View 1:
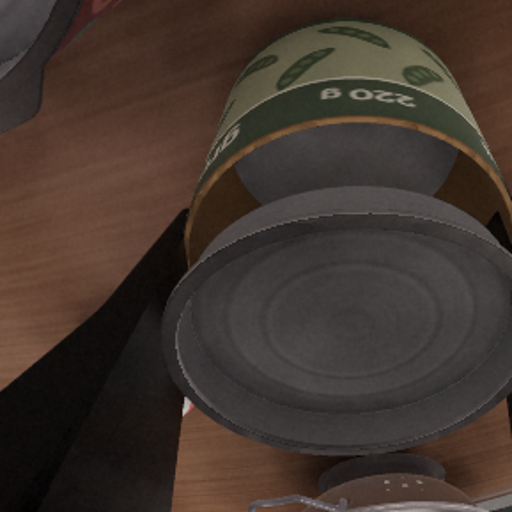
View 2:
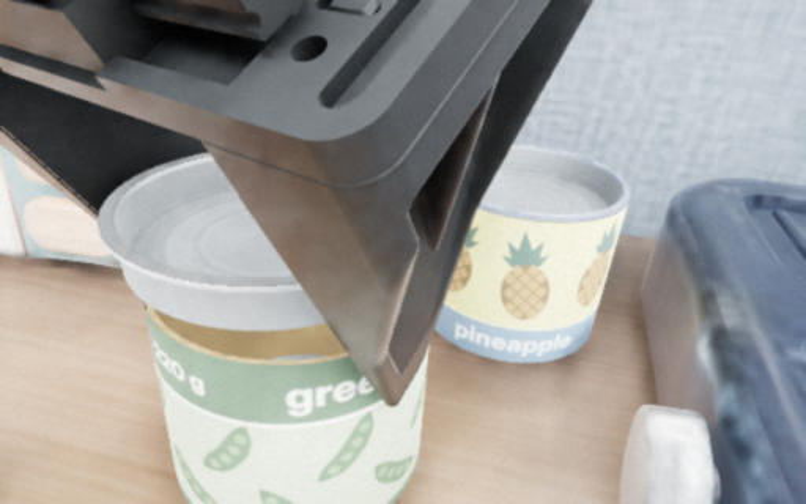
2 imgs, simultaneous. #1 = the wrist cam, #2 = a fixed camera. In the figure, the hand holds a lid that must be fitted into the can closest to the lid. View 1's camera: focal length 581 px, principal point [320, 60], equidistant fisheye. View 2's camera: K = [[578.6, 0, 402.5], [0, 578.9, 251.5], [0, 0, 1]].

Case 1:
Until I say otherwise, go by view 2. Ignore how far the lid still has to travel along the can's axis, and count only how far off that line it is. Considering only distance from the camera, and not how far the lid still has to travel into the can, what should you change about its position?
Move it farther from the camera
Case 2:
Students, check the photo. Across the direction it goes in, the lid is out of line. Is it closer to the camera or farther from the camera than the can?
Closer
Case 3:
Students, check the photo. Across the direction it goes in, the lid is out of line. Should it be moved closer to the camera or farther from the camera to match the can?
Farther
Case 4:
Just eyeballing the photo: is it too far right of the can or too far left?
It's too far left.
